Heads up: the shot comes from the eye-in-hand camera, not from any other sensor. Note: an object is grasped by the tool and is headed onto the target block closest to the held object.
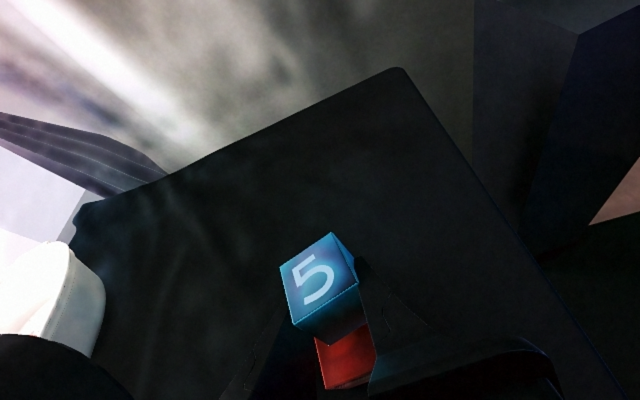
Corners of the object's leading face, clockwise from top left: (311, 292), (357, 261), (385, 311), (329, 347)

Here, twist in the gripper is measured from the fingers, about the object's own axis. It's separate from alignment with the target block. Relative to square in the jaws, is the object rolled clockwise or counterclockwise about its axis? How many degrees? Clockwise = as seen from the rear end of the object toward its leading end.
10.8° counterclockwise
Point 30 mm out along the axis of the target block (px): (317, 332)

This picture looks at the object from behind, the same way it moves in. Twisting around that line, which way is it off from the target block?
Counterclockwise.
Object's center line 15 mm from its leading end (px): (330, 288)
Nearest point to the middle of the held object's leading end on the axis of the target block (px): (340, 340)
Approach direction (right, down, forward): [0.42, 0.52, 0.74]
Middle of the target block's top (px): (344, 341)

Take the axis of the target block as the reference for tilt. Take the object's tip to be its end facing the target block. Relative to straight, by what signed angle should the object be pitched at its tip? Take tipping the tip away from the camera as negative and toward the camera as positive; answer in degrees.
-8.3°

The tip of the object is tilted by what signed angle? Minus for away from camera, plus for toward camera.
+8.3°
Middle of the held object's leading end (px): (344, 300)

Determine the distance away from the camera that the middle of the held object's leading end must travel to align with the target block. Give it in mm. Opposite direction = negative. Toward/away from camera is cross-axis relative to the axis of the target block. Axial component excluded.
-5

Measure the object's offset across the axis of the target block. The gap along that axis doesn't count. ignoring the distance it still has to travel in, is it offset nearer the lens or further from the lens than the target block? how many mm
further from the lens, 5 mm

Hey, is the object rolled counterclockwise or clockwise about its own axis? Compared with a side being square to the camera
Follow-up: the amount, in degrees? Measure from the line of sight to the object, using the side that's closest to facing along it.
22.2° clockwise

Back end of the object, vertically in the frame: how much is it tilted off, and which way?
5.4°, up

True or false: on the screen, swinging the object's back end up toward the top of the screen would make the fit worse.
True
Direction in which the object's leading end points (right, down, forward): [0.49, 0.62, 0.61]
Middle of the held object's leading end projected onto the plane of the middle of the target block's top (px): (348, 303)
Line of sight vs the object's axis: 33.4°
